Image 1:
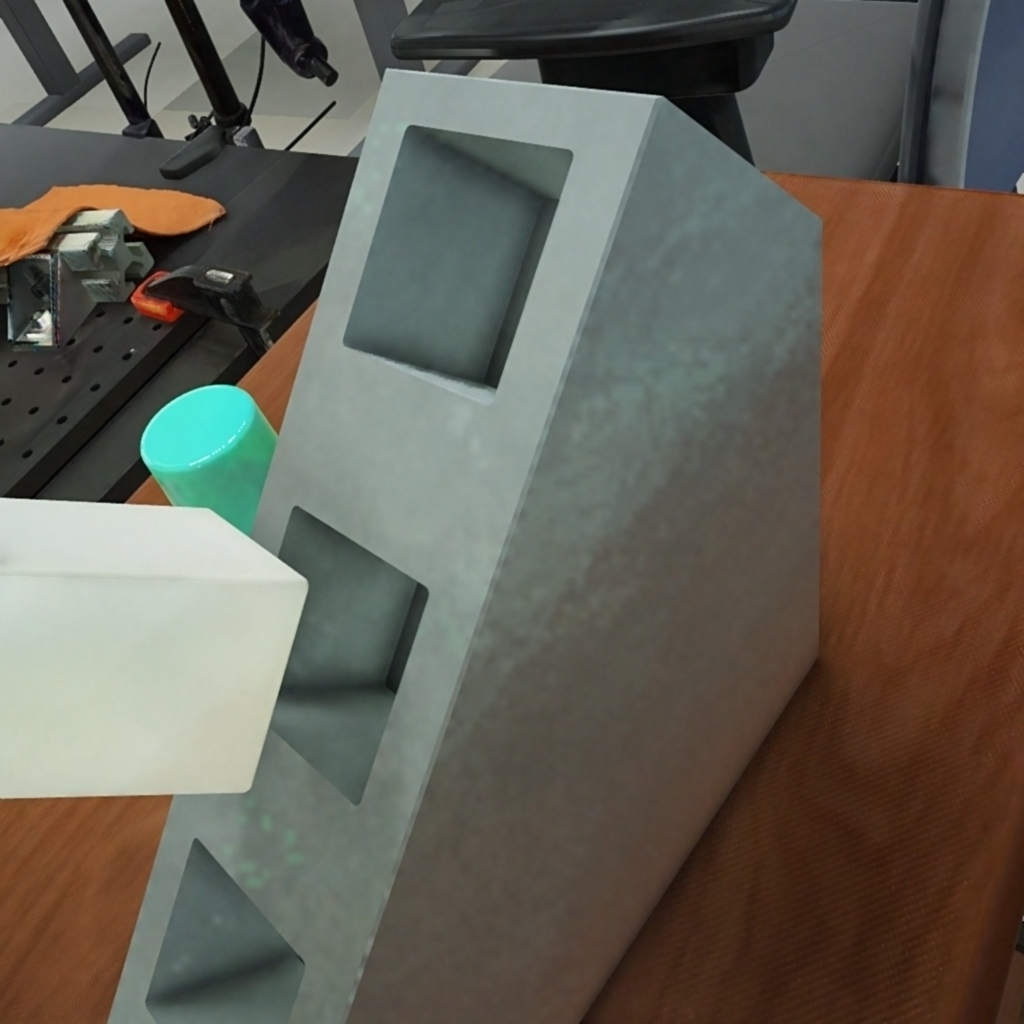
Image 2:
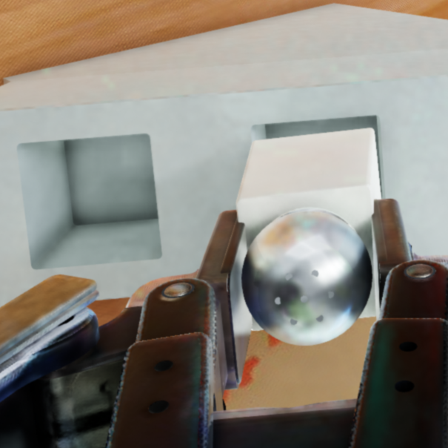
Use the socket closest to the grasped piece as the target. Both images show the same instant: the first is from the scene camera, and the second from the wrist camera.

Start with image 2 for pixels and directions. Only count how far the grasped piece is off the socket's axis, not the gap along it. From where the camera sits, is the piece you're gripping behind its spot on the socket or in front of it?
In front
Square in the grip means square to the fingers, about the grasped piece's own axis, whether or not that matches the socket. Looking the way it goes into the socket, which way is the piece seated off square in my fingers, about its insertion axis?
Counterclockwise
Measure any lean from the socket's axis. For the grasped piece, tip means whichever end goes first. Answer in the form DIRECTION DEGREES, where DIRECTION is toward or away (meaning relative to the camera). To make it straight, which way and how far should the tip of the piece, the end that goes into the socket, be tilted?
toward 4.3
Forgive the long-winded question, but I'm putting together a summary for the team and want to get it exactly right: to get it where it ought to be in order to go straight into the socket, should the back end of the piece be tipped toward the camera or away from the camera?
Away
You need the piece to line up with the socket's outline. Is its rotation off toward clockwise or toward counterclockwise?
It's off toward counterclockwise.
